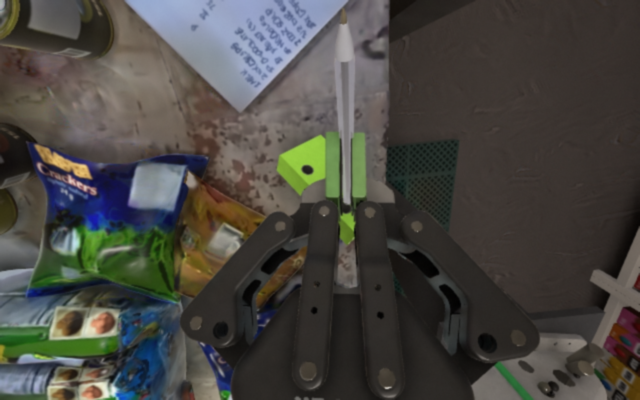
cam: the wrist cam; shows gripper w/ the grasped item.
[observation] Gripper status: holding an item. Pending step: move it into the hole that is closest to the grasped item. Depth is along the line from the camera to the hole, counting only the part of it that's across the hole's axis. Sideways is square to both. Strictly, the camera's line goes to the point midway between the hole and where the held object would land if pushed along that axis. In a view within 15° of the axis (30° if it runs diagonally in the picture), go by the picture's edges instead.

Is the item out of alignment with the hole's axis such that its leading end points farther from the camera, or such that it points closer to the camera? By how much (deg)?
19° farther
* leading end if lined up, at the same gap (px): (345, 207)
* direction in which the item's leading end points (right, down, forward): [0.11, 0.40, 0.91]
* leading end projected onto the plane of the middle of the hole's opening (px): (347, 201)
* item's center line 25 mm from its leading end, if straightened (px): (360, 181)
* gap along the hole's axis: 1.3 mm
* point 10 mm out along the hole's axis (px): (349, 201)
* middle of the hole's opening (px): (345, 207)
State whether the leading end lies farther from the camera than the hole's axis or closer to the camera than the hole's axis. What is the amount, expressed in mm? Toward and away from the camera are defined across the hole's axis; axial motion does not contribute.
6.4 mm farther
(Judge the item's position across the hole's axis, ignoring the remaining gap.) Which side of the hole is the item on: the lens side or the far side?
the far side
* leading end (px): (348, 200)
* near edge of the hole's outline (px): (342, 211)
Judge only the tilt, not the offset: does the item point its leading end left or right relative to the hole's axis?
right
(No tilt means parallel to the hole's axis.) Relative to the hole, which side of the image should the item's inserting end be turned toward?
Left
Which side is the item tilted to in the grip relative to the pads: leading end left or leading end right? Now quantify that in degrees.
1° right
